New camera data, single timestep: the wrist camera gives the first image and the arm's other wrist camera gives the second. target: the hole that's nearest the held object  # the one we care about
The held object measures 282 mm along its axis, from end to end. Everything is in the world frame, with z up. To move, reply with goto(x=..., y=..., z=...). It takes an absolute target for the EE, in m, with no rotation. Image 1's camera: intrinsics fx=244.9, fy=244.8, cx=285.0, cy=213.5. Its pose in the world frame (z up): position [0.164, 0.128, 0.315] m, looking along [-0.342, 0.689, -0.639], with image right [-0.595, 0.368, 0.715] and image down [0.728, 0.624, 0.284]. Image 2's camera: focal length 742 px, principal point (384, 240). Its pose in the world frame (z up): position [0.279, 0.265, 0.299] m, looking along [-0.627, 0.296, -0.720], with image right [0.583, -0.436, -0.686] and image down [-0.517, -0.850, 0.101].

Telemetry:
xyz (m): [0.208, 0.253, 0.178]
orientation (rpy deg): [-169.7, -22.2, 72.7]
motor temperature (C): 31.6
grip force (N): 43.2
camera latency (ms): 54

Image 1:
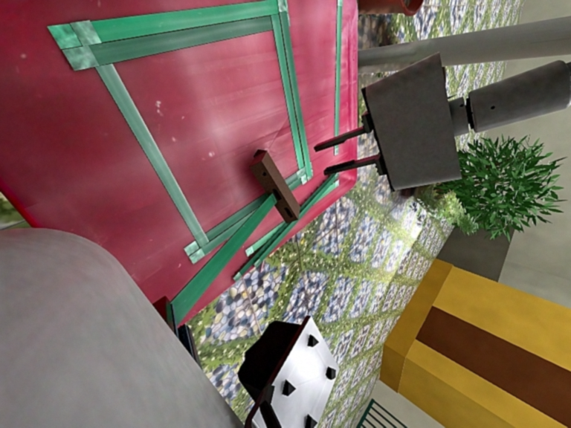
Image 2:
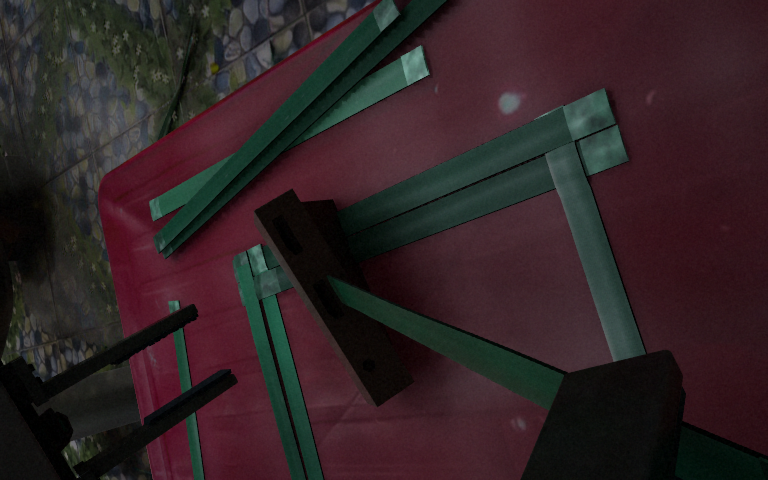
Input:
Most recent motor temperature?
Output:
31.6 C
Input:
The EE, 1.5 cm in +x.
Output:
goto(x=0.223, y=0.253, z=0.178)
